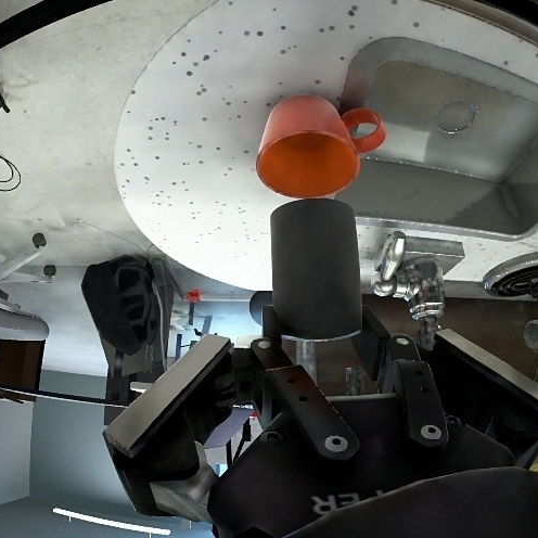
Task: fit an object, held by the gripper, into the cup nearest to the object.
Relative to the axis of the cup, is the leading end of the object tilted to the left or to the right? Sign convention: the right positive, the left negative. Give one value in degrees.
-1
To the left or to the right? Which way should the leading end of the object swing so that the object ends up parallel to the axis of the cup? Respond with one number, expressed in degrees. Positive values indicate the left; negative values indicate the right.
-1
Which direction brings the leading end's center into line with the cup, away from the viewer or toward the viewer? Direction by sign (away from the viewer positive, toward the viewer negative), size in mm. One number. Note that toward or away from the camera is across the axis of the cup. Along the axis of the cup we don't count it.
-0.7
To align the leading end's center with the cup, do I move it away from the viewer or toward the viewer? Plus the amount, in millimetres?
toward, 0.7 mm
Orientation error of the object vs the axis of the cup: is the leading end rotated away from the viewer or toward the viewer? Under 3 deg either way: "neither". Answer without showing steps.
toward
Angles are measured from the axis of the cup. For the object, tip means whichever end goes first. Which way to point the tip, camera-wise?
Away from the camera.
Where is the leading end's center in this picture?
[312, 215]
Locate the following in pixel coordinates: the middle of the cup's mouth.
[308, 168]
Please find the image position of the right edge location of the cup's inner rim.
[356, 166]
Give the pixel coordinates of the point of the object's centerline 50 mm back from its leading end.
[318, 314]
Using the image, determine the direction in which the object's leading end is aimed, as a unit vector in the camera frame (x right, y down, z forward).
[-0.02, -0.99, 0.15]
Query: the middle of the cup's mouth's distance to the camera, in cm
19.5 cm
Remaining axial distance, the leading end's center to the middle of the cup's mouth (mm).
31.9 mm
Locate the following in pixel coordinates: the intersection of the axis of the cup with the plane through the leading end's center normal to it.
[312, 215]
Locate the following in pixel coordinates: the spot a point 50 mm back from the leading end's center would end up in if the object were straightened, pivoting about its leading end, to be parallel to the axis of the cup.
[317, 309]
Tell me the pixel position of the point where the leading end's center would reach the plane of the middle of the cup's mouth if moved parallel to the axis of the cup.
[308, 169]
